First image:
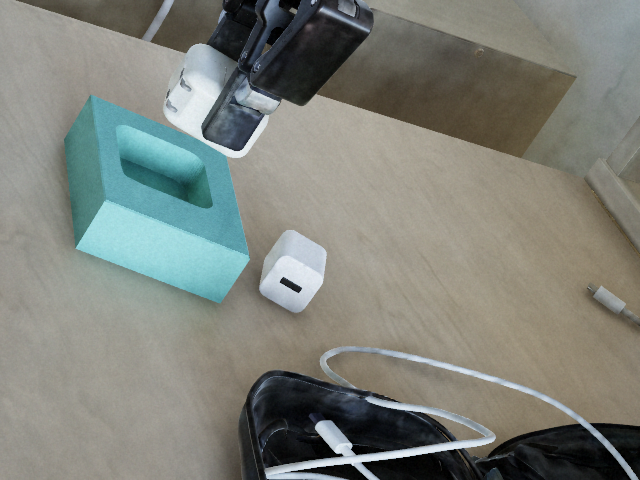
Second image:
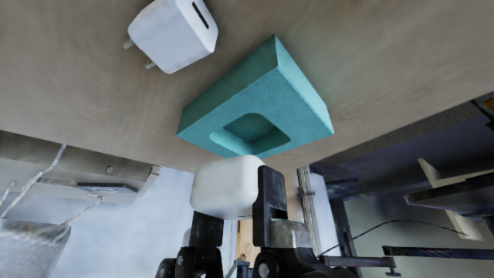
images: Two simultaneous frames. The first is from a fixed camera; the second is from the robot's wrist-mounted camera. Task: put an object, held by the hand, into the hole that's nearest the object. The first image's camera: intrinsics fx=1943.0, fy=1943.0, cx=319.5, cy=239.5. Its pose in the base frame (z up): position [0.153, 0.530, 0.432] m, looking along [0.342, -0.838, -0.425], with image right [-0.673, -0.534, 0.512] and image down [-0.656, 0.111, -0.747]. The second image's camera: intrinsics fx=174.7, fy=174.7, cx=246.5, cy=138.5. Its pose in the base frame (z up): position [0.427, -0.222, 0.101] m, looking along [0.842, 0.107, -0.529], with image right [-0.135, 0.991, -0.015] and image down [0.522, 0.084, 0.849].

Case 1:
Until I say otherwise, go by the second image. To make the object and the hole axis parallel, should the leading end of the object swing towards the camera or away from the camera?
towards

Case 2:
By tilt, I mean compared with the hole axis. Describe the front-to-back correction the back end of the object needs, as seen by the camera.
Leaning away from the camera

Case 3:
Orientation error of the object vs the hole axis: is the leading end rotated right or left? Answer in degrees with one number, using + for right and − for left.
1

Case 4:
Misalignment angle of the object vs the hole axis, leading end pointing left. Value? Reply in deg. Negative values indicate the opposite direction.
-1

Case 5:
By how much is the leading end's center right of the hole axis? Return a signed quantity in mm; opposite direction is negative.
-6.9

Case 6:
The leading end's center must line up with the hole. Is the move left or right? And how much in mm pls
right, 6.9 mm

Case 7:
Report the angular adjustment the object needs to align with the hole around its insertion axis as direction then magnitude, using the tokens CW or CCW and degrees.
CCW 13

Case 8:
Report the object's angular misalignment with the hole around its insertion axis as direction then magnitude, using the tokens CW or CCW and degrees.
CW 13

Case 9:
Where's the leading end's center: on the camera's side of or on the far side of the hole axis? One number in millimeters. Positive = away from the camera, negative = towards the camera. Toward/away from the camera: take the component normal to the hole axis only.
-2.3

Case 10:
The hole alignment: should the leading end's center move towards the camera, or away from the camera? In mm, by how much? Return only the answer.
away, 2.3 mm
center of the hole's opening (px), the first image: x=164, y=166
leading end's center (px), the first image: x=202, y=123
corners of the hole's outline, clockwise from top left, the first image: x=114, y=119, x=202, y=156, x=214, y=213, x=122, y=176
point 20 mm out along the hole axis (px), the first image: x=184, y=133
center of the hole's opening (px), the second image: x=249, y=138
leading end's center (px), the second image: x=239, y=169
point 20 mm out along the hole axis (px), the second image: x=249, y=162
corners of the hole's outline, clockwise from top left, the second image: x=204, y=137, x=254, y=108, x=294, y=140, x=246, y=158
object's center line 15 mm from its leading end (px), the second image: x=238, y=191
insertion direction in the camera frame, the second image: [0.02, -0.85, 0.53]
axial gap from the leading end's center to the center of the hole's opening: 26.7 mm
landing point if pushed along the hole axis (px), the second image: x=240, y=137
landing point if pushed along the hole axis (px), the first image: x=175, y=166

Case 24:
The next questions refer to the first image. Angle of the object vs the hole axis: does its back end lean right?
yes

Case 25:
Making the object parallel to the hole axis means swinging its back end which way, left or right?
left

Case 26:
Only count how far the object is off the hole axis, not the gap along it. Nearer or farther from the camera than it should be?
farther

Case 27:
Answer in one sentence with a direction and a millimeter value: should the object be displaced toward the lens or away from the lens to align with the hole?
It should be displaced 5.6 mm toward the lens.
